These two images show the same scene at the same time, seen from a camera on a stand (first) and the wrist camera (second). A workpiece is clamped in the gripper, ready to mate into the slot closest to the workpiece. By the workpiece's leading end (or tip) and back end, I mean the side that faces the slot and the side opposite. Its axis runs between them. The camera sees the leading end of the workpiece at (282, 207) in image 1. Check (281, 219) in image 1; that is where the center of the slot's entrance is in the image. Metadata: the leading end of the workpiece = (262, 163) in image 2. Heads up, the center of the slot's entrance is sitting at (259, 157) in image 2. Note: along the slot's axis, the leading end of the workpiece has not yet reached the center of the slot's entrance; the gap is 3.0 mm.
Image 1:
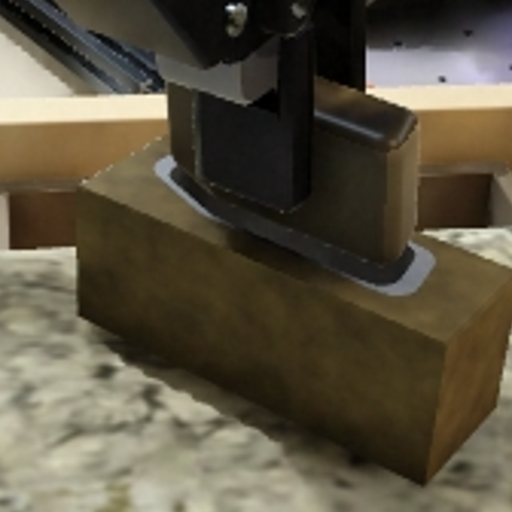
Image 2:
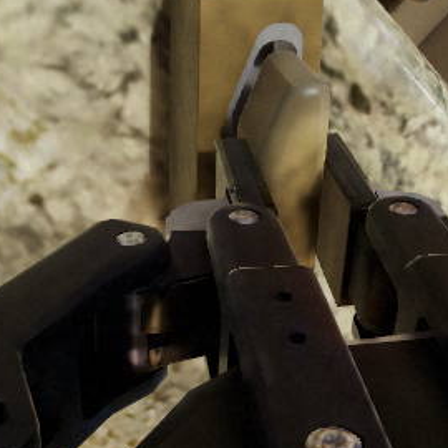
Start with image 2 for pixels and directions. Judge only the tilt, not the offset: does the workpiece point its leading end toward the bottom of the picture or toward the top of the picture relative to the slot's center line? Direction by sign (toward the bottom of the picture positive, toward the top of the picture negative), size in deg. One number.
1
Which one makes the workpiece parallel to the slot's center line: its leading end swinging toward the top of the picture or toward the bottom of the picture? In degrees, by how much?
up, 1°
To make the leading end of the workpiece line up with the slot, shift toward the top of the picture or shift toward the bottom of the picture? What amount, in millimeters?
up, 0.3 mm
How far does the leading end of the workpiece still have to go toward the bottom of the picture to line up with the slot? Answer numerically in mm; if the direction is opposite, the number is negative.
-0.3
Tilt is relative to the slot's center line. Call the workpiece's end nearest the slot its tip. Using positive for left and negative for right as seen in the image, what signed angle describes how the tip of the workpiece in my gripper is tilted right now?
-7°
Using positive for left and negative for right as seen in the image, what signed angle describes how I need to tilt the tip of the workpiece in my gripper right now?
7°
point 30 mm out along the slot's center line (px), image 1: (291, 77)
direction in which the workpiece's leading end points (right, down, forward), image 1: [0.04, 0.79, 0.61]
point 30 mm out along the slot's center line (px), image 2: (303, 214)
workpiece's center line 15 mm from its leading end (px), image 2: (275, 190)
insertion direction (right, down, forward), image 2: [-0.15, -0.29, 0.95]
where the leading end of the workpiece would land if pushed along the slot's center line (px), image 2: (258, 158)
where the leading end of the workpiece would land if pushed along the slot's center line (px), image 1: (281, 220)
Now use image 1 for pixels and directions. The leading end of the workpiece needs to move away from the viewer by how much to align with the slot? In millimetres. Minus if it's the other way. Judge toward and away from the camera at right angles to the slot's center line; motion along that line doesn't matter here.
0.4
